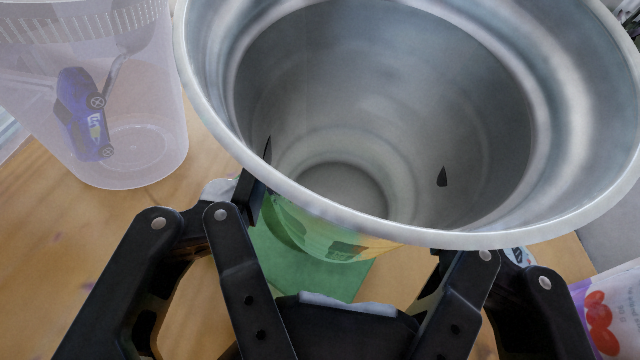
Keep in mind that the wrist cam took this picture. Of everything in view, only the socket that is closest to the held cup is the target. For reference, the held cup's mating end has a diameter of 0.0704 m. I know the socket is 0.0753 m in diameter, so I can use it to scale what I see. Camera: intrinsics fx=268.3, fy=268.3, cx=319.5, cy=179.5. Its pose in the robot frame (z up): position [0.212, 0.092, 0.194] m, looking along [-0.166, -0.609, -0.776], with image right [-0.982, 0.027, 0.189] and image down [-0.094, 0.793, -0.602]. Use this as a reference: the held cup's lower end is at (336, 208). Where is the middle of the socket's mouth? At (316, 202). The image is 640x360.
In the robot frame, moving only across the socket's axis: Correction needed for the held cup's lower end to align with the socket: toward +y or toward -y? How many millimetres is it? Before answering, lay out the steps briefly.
Move to the right ≈ -13.5 mm, along [-0.94, 0.34, 0.00]
Move further from the camera ≈ 9.0 mm, along [-0.34, -0.94, 0.00]
y: -13.5 × 0.34 + 9.0 × -0.94 = -13.0 mm
=> -y, 13.0 mm
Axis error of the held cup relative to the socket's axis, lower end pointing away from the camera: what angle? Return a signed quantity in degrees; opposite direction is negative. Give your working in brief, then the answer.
Lower end at (336, 208)
50 mm back along its center line: (351, 172)
If it were straight, that would be at (361, 153)
The difference has a component of 18.5 px nearer to the camera
At about 1.52 px/mm, that's 18.5 / 1.52 = 12.2 mm
Its tail end leans asin(12.2 / 50) = 14° that way, so its lower end points further from the camera
=> +14
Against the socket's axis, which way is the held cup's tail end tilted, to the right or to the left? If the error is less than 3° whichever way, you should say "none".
none
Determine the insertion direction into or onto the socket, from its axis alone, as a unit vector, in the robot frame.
[0.00, 0.00, -1.00]
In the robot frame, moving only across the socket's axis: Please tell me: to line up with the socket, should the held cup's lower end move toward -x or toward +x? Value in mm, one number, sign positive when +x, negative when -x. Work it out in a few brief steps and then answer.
Move to the right ≈ -13.5 mm, along [-0.94, 0.34, 0.00]
Move further from the camera ≈ 9.0 mm, along [-0.34, -0.94, 0.00]
x: -13.5 × -0.94 + 9.0 × -0.34 = 9.6 mm
=> +9.6
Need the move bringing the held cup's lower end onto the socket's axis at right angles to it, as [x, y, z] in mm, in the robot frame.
[9.6, -13.1, 0.0]
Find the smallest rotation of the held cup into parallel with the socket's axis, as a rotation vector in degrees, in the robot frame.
[13, -6, 0]
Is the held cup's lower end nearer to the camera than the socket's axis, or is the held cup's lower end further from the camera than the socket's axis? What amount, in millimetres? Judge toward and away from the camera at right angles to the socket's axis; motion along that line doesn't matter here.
nearer, 9.0 mm
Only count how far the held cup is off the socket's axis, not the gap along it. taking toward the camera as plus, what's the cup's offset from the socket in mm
+9.0 mm
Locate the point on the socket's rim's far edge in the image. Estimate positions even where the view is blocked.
(331, 166)
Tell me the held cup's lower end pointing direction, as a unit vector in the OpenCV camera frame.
[-0.08, 0.42, 0.90]
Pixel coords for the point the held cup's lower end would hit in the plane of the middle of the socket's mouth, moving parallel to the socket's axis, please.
(330, 220)
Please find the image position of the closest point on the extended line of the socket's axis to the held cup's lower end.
(320, 189)
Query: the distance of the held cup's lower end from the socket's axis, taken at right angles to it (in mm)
16.2 mm
